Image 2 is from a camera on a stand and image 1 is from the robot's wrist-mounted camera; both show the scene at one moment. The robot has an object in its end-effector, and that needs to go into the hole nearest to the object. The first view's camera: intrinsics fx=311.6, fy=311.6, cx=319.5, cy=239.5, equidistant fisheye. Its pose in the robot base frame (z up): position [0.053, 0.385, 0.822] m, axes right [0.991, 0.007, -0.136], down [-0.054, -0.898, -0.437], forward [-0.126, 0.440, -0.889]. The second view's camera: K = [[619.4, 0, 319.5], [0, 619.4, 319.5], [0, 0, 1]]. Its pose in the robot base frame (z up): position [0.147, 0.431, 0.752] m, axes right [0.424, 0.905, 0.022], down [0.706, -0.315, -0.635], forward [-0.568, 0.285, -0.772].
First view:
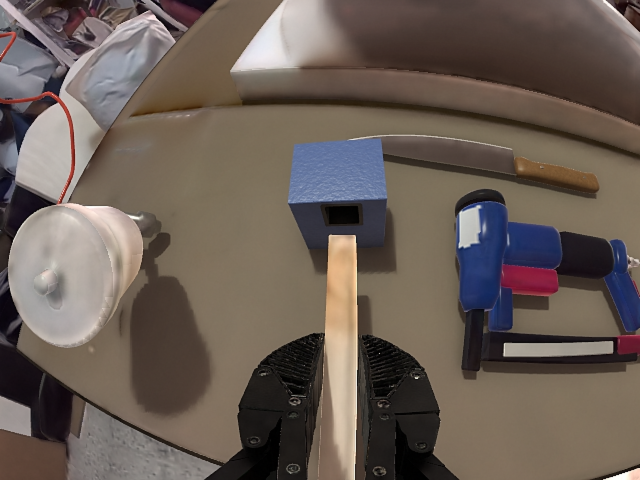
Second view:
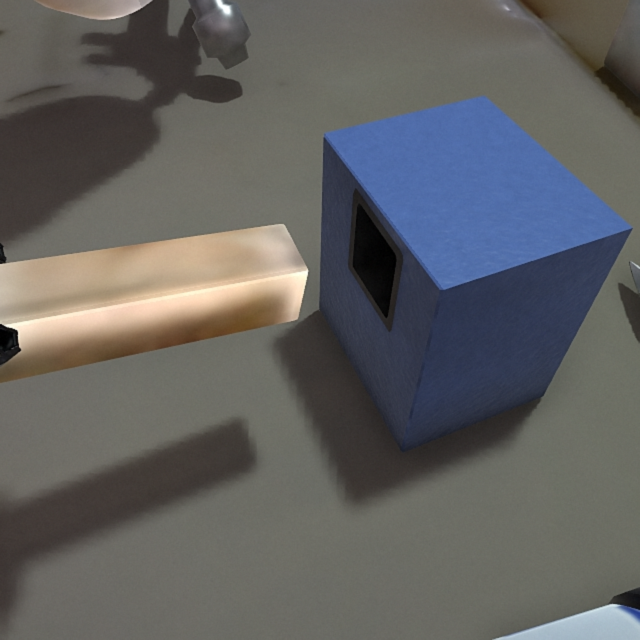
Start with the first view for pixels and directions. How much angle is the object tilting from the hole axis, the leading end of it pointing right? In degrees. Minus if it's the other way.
1

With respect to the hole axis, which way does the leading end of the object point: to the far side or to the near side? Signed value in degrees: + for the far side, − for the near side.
8

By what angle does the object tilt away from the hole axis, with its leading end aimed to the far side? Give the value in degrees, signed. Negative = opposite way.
8

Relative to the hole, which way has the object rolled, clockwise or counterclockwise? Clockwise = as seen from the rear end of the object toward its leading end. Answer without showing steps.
Clockwise

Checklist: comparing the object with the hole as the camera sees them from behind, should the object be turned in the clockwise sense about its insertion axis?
No

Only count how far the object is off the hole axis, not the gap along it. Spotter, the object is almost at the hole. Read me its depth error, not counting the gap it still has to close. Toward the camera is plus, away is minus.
+6.1 mm

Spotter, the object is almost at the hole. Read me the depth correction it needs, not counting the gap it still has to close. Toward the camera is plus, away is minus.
-6.1 mm

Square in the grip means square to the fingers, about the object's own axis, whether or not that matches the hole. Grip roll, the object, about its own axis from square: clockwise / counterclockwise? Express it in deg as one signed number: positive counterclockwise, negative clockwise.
2
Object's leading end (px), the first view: (342, 242)
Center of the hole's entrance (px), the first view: (342, 215)
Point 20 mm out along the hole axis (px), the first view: (342, 240)
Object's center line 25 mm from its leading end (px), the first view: (342, 275)
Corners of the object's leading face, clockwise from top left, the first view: (328, 234), (355, 233), (355, 250), (330, 250)
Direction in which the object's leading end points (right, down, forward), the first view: [0.05, -0.83, 0.56]
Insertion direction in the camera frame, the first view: [0.03, -0.90, 0.44]
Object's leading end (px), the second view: (292, 271)
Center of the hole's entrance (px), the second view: (372, 261)
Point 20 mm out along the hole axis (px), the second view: (307, 281)
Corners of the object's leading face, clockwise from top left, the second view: (284, 221), (310, 268), (299, 320), (276, 274)
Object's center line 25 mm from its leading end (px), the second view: (199, 289)
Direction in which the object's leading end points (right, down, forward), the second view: [0.90, -0.20, 0.38]
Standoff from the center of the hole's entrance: 24.5 mm
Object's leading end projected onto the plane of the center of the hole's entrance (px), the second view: (375, 247)
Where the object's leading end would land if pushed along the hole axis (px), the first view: (342, 211)

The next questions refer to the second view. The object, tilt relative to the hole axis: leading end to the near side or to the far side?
Far side

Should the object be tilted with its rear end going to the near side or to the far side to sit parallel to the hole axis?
Far side
